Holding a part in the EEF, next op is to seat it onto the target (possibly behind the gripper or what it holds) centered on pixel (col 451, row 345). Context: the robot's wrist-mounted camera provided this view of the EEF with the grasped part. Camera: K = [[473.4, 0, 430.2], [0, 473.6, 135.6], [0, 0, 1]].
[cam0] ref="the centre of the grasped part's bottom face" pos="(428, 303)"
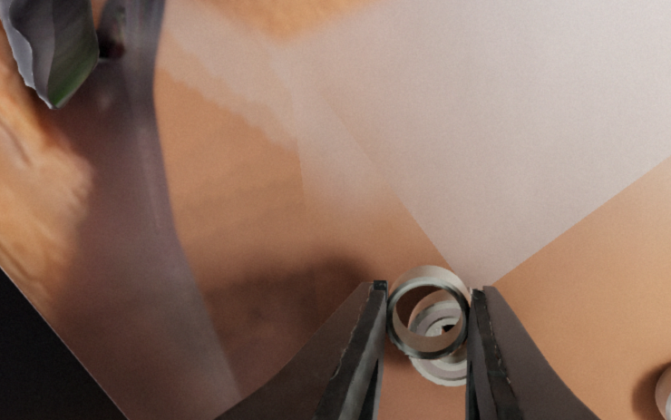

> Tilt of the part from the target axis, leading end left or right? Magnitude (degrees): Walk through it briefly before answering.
Leading end at (428, 303)
10 mm back along its center line: (426, 328)
If it were straight, that would be at (427, 328)
The difference has a component of 1.0 px left
At about 5.24 px/mm, that's 1.0 / 5.24 = 0.2 mm
Its back end leans asin(0.2 / 10) = 1° that way, so its leading end points right
=> 1 degree right
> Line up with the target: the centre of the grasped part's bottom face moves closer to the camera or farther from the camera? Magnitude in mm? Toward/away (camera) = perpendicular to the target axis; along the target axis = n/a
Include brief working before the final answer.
Leading end at (428, 303), target at (451, 345)
Gap along the axis ≈ 9.3 mm
Pushed straight on, it lands at (430, 284)
Its miss has a component of 60.2 px closer to the camera
Scale that way ≈ 4.06 px/mm
Offset = 60.2 / 4.06 = 14.8 mm
=> 14.8 mm farther
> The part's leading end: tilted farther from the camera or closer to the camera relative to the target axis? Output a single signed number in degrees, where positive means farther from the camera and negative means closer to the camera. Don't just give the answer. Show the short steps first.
If it were straight, the part would be seen about 26° from end-on
It's seen about 26° from end-on
Its back end leans 26 - 26 = 0°
=> 0
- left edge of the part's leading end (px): (387, 303)
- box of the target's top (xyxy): [405, 301, 497, 387]
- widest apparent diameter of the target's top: 92 px
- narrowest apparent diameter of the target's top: 86 px
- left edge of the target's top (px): (405, 344)
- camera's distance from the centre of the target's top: 12.2 cm
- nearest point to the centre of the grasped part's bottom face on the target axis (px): (452, 369)
